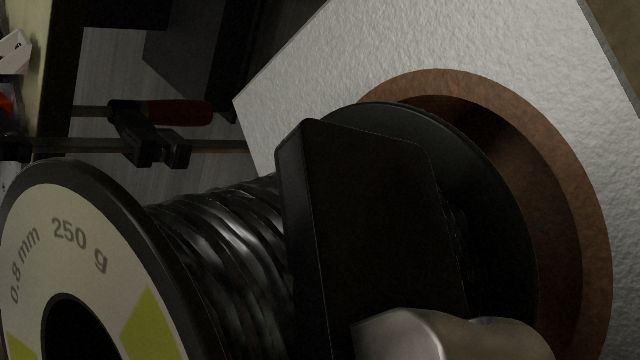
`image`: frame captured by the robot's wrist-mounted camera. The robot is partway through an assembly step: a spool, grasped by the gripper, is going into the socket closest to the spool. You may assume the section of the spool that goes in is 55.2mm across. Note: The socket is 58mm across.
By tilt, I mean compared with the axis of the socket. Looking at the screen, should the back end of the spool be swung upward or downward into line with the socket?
upward
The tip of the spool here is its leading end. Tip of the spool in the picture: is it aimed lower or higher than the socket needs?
higher
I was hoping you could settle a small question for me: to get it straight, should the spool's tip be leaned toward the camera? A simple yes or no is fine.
Yes
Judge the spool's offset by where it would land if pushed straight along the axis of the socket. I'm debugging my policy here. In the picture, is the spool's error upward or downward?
Upward
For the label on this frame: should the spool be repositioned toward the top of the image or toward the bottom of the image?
Bottom
